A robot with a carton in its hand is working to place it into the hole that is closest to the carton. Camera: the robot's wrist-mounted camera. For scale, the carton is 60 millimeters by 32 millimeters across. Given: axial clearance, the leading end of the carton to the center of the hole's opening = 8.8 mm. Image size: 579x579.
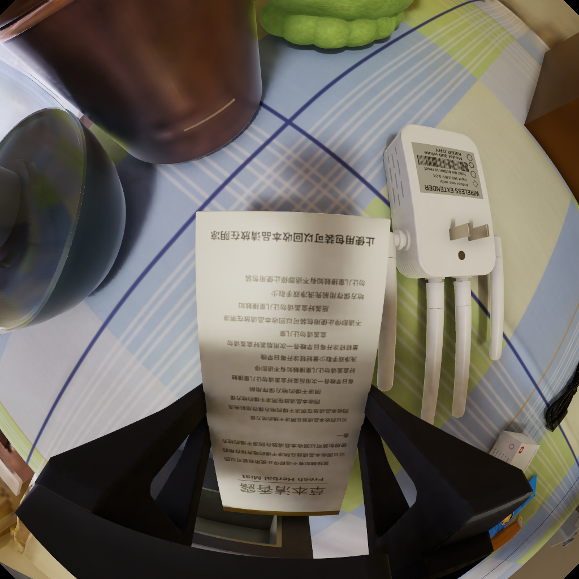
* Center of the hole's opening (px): [219, 513]
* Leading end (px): [281, 493]
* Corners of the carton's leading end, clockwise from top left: [232, 469], [332, 473], [338, 515], [223, 511]
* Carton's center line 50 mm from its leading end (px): [284, 431]
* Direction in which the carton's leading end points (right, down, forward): [-0.04, 0.98, 0.20]
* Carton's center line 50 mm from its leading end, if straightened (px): [299, 421]
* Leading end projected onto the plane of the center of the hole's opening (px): [279, 503]
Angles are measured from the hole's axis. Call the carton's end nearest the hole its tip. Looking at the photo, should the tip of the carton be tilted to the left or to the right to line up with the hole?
To the left.
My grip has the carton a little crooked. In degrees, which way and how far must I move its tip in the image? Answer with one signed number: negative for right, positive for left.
7.9°
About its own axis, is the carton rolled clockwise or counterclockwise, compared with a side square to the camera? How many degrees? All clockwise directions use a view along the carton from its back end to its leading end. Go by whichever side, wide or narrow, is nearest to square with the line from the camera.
Counterclockwise, 0.4 degrees
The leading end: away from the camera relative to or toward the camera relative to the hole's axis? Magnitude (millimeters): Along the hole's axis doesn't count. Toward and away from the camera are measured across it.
Away, 17 mm
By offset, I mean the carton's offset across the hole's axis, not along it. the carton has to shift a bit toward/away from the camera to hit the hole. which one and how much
toward, 17 mm
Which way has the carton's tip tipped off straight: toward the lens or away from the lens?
Away from the lens, by 11.3°.
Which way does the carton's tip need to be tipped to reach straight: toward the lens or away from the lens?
Toward the lens, by 11.3°.
